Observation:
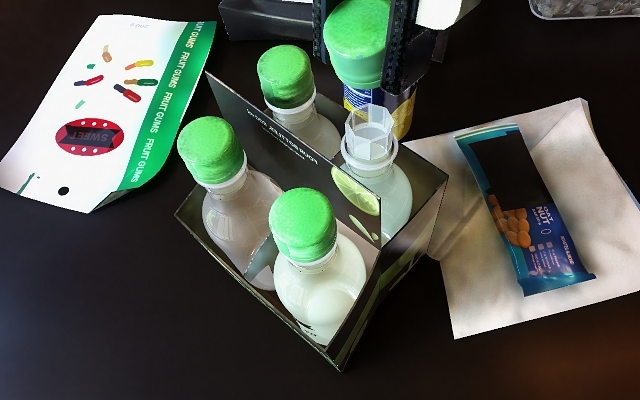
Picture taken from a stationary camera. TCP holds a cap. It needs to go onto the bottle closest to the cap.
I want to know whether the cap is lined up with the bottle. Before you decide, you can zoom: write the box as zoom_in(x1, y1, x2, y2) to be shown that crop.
zoom_in(220, 0, 460, 240)
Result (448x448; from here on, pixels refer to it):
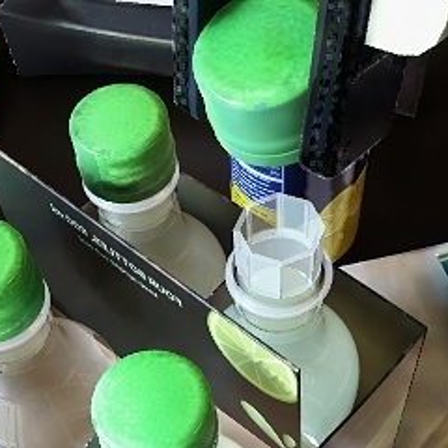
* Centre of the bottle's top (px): x=279, y=228
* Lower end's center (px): x=279, y=107
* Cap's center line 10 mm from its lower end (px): x=270, y=73
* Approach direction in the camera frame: [0.10, 0.46, 0.89]
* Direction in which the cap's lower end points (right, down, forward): [0.28, 0.31, 0.91]
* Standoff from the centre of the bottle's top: 36 mm
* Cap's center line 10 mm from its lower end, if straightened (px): x=280, y=65
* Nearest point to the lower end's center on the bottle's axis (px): x=280, y=109
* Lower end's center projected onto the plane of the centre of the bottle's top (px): x=278, y=226
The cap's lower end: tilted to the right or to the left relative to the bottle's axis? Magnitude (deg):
10.1° right
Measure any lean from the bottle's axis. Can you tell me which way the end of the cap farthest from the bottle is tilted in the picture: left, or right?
Left
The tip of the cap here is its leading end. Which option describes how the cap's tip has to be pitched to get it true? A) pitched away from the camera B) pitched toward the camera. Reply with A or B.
B
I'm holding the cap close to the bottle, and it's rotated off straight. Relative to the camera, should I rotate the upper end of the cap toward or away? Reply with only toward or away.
away
